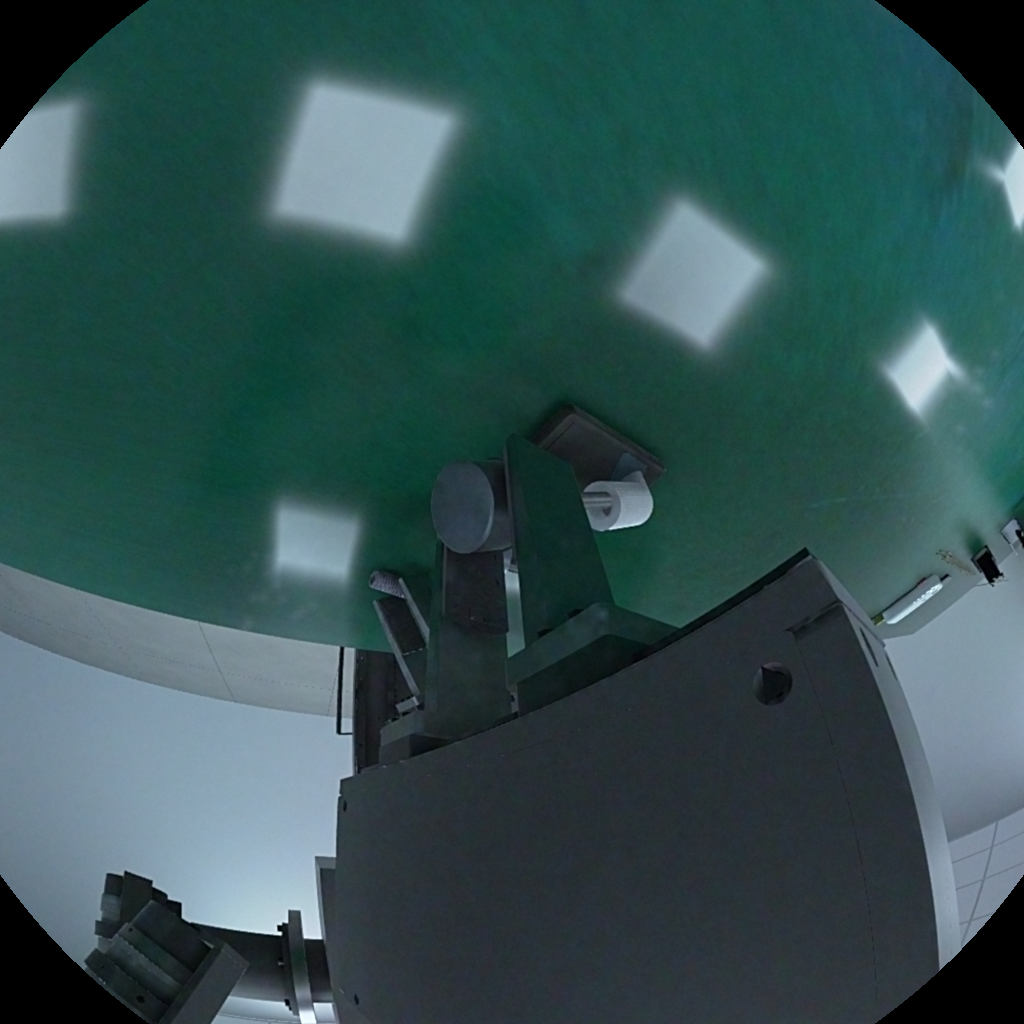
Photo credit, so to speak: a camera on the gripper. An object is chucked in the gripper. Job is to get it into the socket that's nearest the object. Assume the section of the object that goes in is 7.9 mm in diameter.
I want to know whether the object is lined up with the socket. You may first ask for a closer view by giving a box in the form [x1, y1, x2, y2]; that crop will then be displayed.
[560, 470, 660, 570]
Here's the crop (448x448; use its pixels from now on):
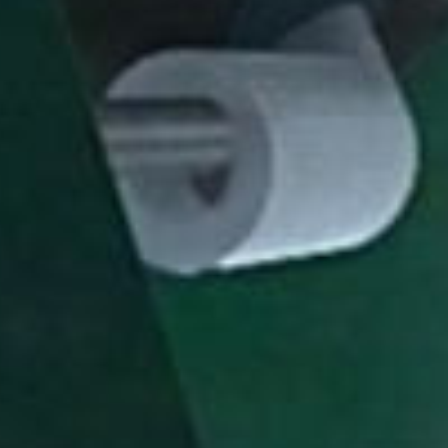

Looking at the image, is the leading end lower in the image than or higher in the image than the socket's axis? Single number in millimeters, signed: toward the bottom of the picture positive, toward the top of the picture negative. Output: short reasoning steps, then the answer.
Leading end at (200, 134), socket at (178, 161)
Gap along the axis ≈ 0.4 mm
Pushed straight in, it lands at (202, 134)
Its miss has a component of 25.8 px toward the top of the picture
Scale that way ≈ 9.39 px/mm
Offset = 25.8 / 9.39 = 2.7 mm
Answer: -2.7

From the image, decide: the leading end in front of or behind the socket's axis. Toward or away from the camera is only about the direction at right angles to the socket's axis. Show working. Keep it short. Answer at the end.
Leading end at (200, 134), socket at (178, 161)
Gap along the axis ≈ 0.4 mm
Pushed straight in, it lands at (202, 134)
Its miss has a component of 25.7 px toward the viewer
Scale that way ≈ 8.08 px/mm
Offset = 25.7 / 8.08 = 3.2 mm
Answer: in front
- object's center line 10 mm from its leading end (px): (153, 136)
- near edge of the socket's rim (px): (233, 158)
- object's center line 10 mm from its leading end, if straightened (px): (152, 136)
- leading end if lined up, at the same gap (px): (176, 161)
